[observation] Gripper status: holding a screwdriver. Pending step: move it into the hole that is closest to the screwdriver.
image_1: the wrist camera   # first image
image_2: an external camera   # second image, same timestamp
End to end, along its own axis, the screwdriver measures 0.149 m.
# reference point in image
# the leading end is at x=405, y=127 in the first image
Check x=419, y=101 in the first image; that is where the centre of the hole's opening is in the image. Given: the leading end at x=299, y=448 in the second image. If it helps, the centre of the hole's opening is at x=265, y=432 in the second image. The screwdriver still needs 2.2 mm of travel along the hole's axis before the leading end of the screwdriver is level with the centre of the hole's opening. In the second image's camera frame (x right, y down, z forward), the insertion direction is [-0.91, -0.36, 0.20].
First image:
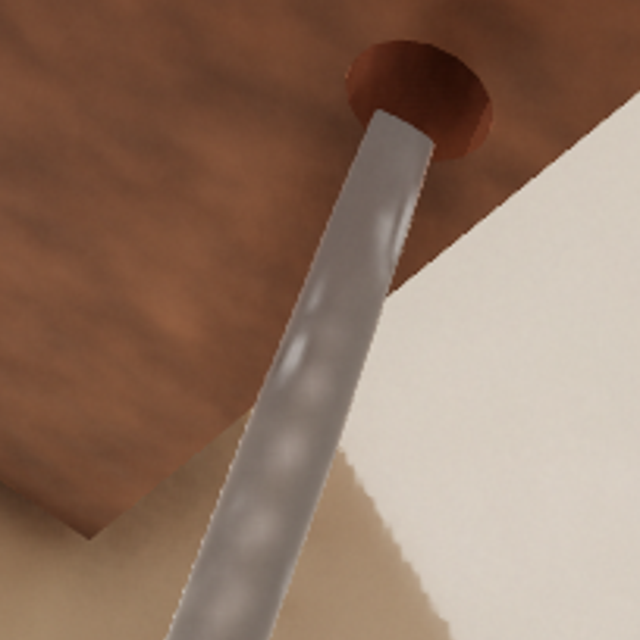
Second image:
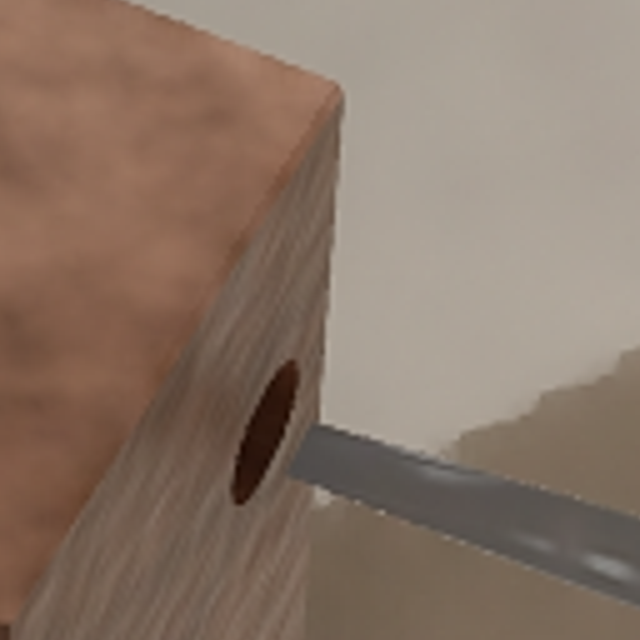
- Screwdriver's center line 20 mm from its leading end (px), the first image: x=306, y=395
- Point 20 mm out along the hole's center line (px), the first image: x=304, y=356
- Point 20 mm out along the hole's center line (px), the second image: x=588, y=560
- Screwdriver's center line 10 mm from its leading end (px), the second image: x=464, y=504
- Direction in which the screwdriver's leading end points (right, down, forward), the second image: [-0.93, -0.32, 0.18]
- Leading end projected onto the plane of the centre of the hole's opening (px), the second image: x=264, y=434
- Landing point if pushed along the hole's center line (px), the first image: x=417, y=100
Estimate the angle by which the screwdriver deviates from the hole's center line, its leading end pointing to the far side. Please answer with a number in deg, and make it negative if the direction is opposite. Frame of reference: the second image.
-1
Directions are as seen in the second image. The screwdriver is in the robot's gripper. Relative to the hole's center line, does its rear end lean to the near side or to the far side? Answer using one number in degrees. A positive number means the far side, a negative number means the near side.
+1
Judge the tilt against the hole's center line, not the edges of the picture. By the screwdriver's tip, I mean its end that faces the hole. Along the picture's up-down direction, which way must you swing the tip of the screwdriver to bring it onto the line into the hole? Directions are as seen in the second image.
Upward
